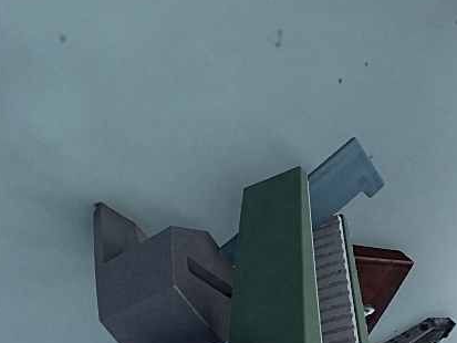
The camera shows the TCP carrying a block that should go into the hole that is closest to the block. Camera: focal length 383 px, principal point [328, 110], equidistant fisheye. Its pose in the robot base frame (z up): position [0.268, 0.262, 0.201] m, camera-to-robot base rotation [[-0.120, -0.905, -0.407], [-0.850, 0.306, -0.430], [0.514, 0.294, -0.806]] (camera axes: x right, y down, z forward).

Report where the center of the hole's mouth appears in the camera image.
[214, 281]
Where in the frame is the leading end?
[235, 266]
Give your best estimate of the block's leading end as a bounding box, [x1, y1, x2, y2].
[215, 249, 253, 281]
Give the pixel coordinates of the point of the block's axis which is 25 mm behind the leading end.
[287, 227]
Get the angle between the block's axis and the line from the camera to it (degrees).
74
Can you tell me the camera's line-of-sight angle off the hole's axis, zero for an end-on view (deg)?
63
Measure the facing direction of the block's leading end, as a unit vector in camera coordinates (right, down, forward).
[-0.78, 0.61, -0.16]
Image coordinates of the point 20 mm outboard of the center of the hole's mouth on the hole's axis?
[264, 256]
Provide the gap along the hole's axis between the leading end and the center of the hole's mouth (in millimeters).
1.3
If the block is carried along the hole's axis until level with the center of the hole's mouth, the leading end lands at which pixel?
[232, 268]
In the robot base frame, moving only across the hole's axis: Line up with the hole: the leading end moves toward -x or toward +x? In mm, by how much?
10.3 mm +x
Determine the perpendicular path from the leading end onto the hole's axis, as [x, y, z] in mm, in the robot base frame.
[10.3, 8.5, 13.4]
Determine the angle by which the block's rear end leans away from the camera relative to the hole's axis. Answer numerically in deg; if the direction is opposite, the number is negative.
7
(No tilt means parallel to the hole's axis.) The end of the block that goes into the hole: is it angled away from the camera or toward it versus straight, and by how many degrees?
Toward the camera, 7°
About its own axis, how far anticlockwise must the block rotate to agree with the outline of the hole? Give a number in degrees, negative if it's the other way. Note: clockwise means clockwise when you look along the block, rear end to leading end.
3
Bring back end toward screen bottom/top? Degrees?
Toward screen bottom, 9°
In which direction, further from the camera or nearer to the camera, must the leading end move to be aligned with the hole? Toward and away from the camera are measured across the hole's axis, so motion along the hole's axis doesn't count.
Nearer
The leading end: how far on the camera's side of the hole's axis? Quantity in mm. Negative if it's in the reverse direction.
-18.9
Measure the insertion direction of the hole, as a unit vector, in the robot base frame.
[-0.36, 0.89, -0.29]
